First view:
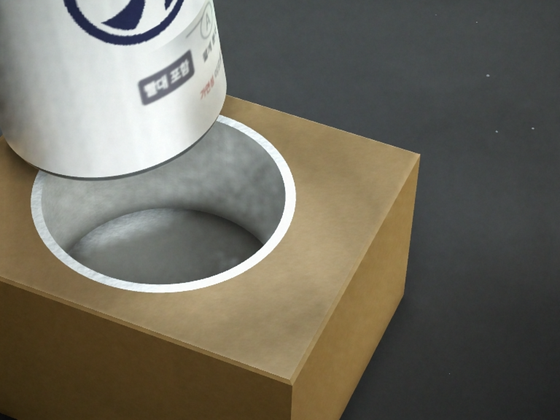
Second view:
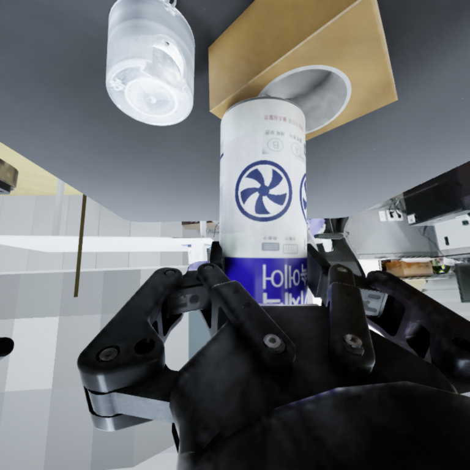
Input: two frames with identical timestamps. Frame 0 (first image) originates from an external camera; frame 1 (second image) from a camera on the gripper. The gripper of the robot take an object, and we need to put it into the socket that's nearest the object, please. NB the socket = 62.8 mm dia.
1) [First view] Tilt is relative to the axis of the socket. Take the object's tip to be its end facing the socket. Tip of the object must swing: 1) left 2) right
1

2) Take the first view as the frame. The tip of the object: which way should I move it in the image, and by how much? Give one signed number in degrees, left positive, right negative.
7°

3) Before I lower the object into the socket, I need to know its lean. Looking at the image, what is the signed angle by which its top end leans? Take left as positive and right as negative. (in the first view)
7°

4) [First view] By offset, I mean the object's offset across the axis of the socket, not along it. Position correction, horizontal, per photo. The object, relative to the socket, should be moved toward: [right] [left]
Right

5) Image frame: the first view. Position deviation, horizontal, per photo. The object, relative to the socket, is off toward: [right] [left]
Left

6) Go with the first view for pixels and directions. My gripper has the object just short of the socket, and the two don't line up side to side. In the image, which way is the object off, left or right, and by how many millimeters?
Left, 11 mm

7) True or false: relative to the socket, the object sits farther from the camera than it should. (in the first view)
True

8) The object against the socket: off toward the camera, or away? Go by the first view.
away
